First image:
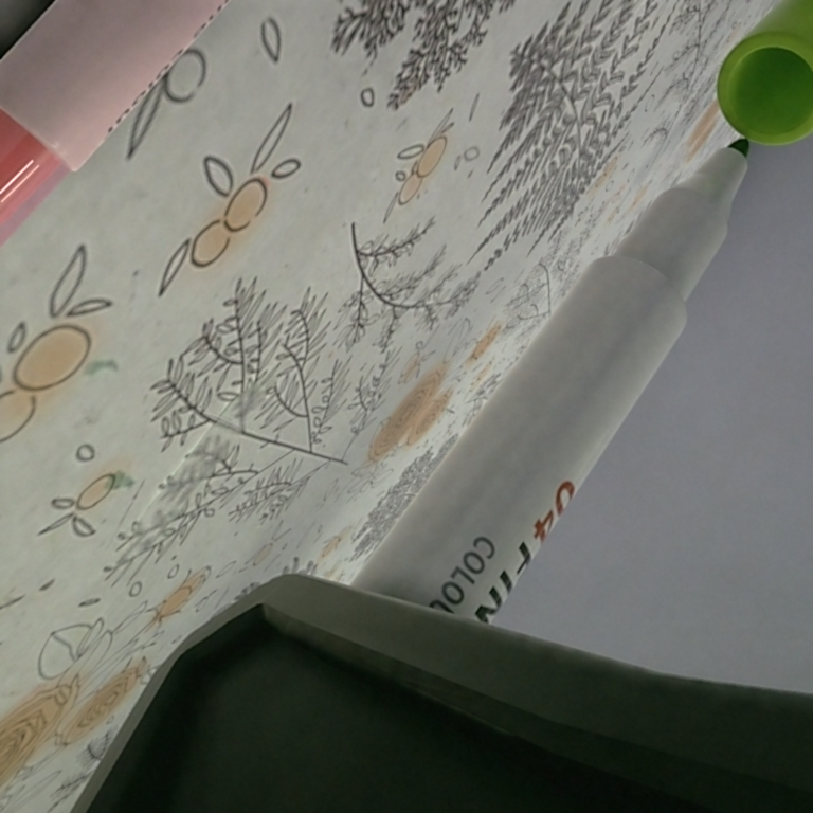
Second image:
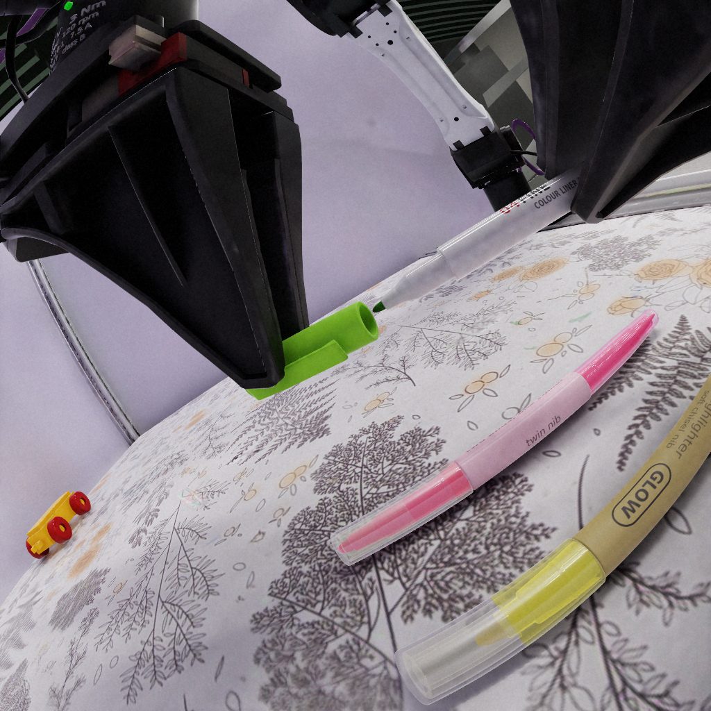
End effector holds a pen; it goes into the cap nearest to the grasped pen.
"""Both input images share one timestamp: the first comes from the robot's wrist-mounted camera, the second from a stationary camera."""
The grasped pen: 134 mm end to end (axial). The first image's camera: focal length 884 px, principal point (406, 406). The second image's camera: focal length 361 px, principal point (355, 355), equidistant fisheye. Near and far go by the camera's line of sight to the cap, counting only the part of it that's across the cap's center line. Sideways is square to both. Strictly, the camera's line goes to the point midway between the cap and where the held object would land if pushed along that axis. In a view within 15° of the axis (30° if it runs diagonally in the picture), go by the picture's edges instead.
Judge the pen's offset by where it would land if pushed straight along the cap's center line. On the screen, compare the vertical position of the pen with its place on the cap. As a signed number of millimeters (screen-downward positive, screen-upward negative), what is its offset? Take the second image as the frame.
-1 mm
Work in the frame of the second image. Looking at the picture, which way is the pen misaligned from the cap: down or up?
Up
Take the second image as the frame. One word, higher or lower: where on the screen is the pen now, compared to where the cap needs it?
higher
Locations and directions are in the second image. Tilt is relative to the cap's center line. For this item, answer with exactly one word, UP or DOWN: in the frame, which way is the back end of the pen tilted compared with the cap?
UP
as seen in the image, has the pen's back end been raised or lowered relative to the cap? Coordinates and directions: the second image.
it's been raised.
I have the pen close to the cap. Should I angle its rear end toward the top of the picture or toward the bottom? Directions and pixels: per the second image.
Bottom
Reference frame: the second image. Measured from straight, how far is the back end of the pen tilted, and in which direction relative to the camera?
9°, away from the camera
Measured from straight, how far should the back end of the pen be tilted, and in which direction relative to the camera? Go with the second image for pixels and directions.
9°, toward the camera
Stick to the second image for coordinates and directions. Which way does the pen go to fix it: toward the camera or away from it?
Toward the camera, 5 mm.
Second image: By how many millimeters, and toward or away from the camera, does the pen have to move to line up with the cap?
5 mm toward the camera.
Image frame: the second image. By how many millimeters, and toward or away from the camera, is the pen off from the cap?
5 mm away from the camera.
